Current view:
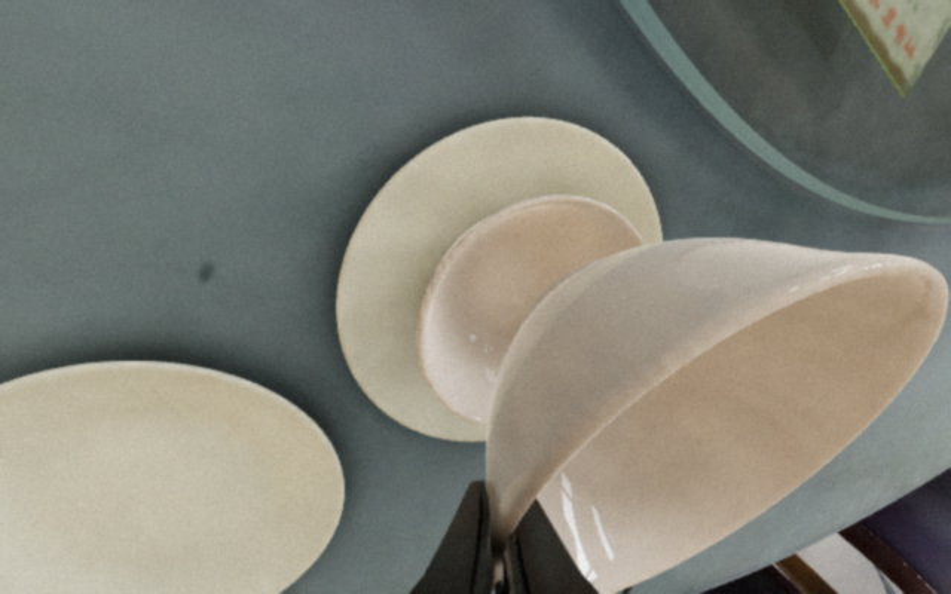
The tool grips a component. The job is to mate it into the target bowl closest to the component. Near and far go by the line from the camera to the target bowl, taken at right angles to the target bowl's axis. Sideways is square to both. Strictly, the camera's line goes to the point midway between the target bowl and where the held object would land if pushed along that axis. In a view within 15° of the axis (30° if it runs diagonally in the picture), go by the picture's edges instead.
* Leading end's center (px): [587, 325]
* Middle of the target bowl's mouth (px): [544, 325]
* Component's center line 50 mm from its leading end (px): [704, 458]
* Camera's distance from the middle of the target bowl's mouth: 18.6 cm
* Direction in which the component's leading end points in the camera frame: [-0.35, -0.57, 0.74]
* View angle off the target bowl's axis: 40°
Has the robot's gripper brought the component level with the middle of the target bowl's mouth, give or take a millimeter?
No
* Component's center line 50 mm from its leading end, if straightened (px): [711, 429]
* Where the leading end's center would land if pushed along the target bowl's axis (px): [531, 278]
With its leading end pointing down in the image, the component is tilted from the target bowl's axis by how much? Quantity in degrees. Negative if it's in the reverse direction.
-7
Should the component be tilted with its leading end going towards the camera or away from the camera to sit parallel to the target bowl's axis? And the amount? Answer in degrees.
Away, 10°
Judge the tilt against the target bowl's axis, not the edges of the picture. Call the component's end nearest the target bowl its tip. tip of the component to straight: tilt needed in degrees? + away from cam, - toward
+10°
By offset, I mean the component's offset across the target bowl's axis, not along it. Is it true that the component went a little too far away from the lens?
No
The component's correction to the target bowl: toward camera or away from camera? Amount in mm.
Away from camera, 22.1 mm.
